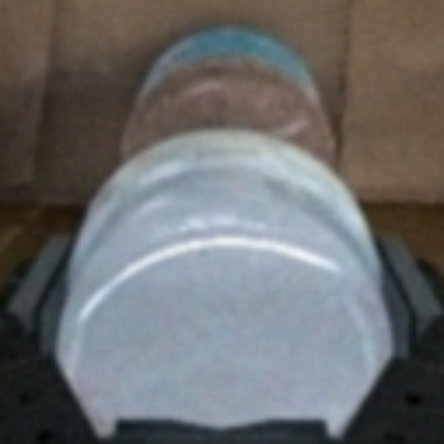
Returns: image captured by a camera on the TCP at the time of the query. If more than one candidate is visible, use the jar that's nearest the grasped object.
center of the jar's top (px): (227, 181)
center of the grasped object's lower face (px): (224, 268)
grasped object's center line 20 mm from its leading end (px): (224, 321)
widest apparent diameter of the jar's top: 203 px
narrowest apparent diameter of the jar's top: 191 px
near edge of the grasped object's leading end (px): (226, 127)
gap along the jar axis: 42.7 mm
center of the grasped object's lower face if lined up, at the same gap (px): (227, 258)
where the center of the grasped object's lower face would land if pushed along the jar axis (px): (225, 189)

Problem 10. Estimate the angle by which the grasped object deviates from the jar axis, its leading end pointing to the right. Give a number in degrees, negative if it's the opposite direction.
-0.5

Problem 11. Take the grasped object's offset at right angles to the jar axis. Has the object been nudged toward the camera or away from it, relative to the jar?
Away from it

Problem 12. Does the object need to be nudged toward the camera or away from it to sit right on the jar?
Toward it
